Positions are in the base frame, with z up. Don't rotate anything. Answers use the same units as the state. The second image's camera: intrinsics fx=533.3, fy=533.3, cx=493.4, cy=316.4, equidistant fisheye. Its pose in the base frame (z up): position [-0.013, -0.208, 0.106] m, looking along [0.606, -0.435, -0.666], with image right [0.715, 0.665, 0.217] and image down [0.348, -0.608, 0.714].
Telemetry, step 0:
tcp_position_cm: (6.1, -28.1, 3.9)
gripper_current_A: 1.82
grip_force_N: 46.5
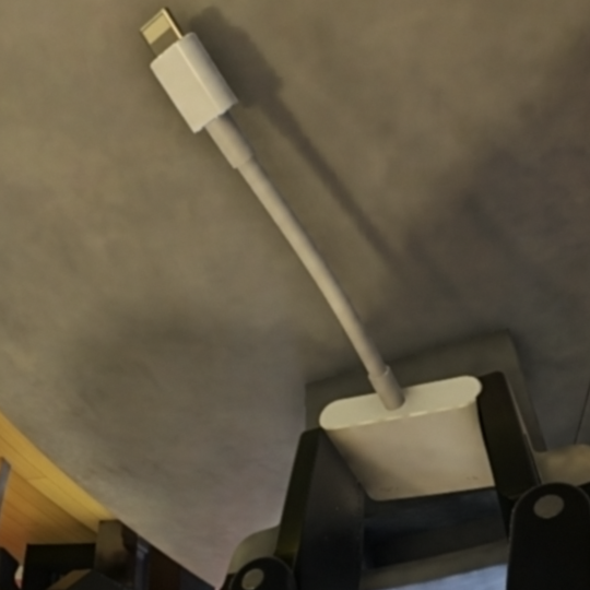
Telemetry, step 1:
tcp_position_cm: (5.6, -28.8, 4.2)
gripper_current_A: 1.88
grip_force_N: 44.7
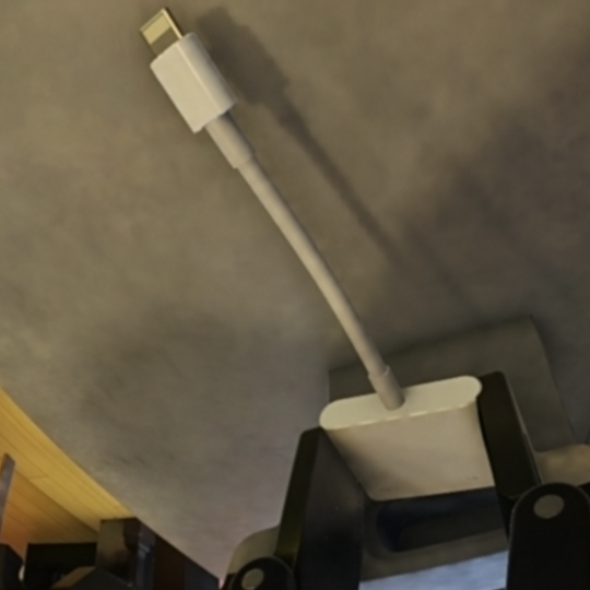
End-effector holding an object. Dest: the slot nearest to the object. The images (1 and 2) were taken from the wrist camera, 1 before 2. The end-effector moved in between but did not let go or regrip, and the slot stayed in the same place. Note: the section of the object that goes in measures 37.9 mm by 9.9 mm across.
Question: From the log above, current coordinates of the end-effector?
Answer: (5.6, -28.8, 4.2)
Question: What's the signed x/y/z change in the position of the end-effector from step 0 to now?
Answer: (-0.5, -0.7, 0.3)
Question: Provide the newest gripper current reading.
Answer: 1.88 A
